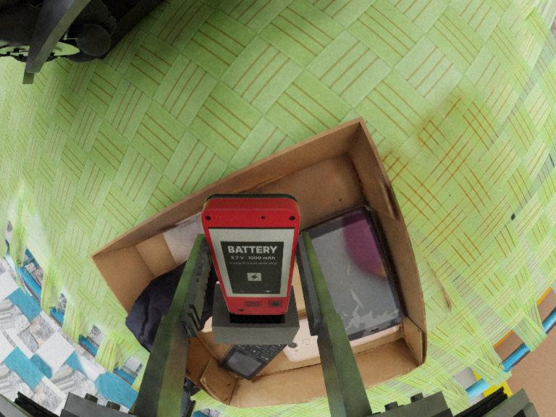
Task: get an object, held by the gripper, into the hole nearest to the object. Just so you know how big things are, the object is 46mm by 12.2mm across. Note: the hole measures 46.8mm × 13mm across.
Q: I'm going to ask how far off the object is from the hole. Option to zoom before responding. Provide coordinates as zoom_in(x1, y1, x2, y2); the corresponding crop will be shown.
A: zoom_in(130, 170, 340, 380)
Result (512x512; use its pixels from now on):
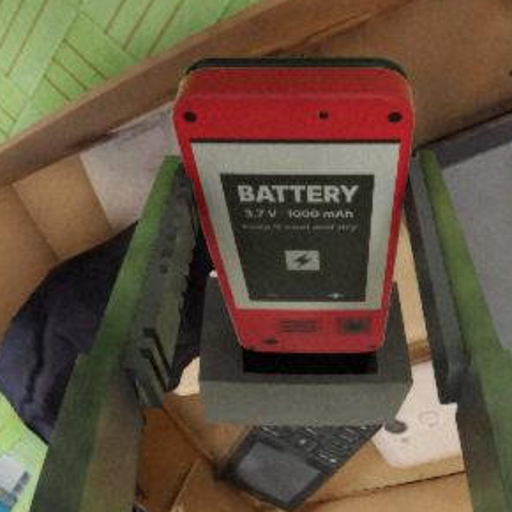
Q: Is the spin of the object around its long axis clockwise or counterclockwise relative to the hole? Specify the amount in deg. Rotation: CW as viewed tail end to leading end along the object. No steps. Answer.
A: clockwise, 3 degrees
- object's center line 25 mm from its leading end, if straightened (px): x=318, y=296
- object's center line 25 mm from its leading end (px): x=308, y=302
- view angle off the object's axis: 25 degrees
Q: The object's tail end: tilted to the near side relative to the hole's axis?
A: yes
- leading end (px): x=312, y=337
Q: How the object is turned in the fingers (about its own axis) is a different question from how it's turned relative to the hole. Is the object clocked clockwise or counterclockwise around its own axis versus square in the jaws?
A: clockwise
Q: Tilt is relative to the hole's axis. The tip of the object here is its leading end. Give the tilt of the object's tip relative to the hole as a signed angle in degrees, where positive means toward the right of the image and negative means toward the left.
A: +6°
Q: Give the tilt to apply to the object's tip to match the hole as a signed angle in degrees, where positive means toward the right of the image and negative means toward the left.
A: -6°
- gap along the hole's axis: 12 mm
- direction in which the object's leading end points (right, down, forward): [-0.03, 0.75, 0.66]
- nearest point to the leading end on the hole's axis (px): x=312, y=341
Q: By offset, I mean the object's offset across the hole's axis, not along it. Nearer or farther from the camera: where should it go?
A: nearer
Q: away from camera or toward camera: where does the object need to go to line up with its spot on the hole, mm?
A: toward camera, 2 mm
